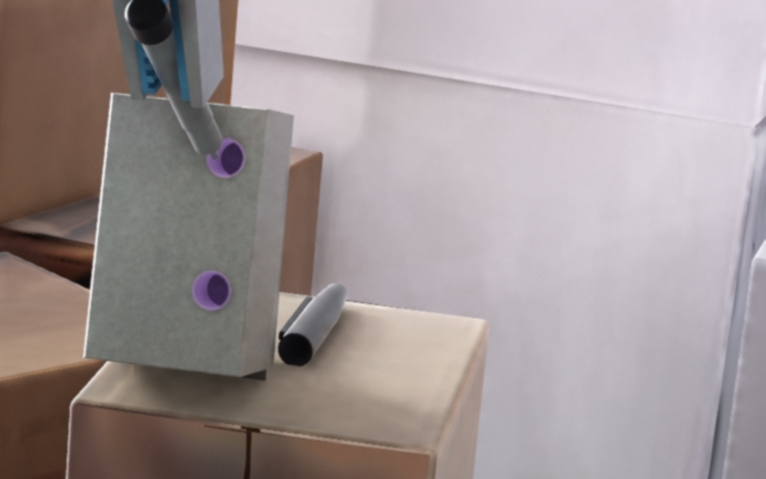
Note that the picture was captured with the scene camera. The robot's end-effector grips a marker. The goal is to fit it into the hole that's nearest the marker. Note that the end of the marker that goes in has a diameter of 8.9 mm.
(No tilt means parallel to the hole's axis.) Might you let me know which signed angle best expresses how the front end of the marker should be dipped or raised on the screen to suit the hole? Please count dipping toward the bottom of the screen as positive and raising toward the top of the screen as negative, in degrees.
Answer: -29°
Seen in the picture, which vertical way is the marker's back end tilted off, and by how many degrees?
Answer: Up, 29°
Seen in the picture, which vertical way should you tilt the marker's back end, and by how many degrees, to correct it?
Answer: Down, 29°
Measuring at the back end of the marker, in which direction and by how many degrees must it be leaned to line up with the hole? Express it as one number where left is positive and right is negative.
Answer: -3°
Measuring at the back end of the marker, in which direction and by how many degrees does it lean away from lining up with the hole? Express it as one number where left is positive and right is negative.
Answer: +3°
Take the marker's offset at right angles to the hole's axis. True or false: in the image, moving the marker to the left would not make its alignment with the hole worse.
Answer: False
